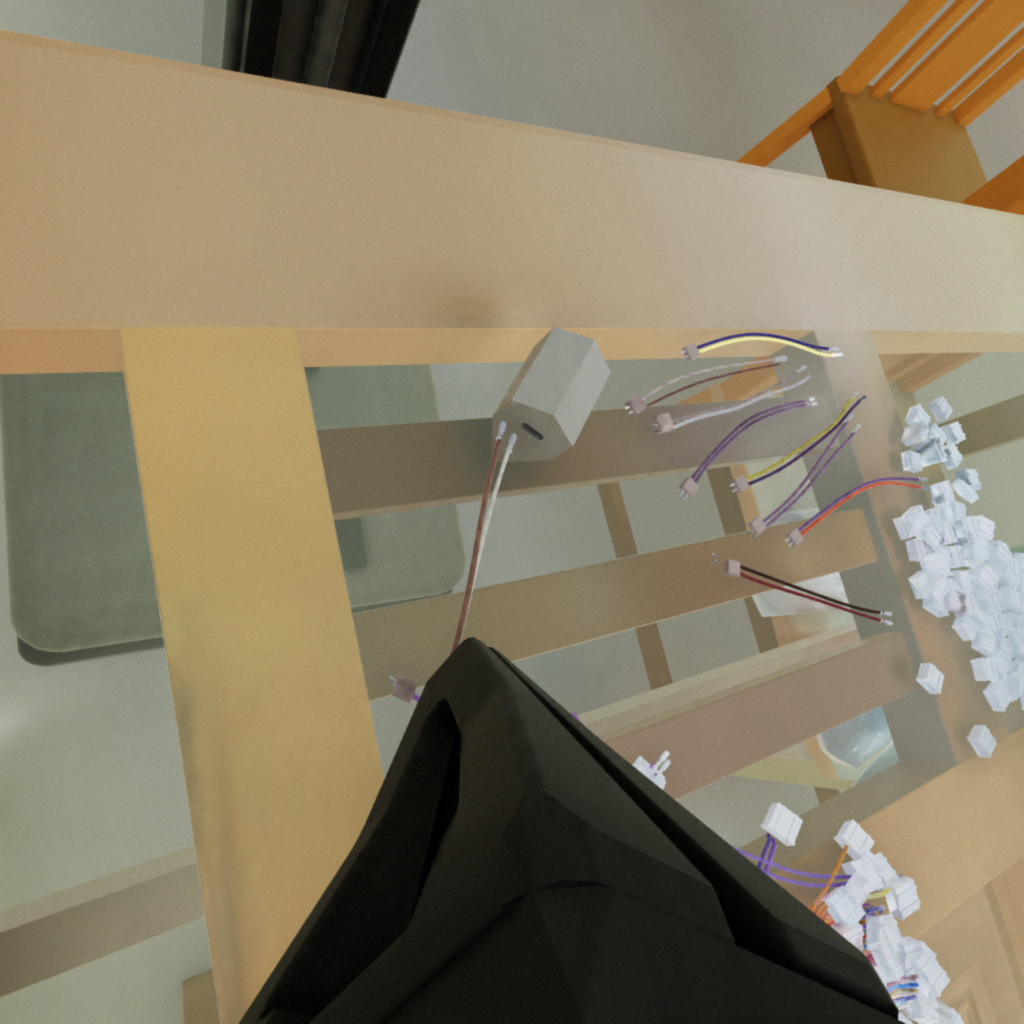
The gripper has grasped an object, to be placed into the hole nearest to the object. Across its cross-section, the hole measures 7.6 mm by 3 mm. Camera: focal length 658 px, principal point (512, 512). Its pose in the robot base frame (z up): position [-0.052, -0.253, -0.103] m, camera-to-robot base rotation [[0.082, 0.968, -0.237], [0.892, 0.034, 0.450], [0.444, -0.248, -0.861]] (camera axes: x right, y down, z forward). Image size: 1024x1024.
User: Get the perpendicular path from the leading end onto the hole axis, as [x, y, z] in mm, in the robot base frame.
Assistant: [3.3, 5.1, 0.1]
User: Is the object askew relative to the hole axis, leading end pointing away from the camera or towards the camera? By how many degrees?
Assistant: 17 degrees away
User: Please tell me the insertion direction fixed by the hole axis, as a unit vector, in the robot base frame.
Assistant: [-0.84, 0.55, 0.00]
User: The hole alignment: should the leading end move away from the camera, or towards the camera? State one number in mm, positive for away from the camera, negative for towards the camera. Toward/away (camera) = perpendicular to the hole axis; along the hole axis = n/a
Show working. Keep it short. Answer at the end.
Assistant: Leading end at (509, 428), hole at (532, 431)
Gap along the axis ≈ 3.7 mm
Pushed straight in, it lands at (514, 418)
Its miss has a component of 2.5 px towards the camera
Scale that way ≈ 2.0 px/mm
Offset = 2.5 / 2.0 = 1.2 mm
Answer: 1.2
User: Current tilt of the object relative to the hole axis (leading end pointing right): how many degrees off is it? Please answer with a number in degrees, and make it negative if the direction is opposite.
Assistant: -10
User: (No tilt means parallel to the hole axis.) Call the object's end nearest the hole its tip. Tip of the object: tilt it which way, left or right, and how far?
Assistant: 10° to the right
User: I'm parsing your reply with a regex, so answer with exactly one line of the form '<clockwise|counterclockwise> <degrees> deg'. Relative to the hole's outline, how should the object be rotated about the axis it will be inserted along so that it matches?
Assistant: counterclockwise 17 deg
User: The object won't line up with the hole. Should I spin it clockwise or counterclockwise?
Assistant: Spin it 17° counterclockwise.
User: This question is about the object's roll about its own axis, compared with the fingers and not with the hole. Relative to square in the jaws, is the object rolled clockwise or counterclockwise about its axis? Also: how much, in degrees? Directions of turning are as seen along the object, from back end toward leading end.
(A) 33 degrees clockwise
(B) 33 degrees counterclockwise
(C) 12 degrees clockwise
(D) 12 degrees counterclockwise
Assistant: C
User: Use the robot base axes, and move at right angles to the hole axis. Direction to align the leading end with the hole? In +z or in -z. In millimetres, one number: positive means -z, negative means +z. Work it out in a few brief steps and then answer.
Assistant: Move right ≈ 5.9 mm, along [0.53, 0.82, 0.22]
Move away from the camera ≈ 1.3 mm, along [0.12, 0.19, -0.98]
z: 5.9 × 0.22 + 1.3 × -0.98 = 0.0 mm
Answer: 0.0
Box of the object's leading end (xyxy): [500, 420, 517, 436]
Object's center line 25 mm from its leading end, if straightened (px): (468, 499)
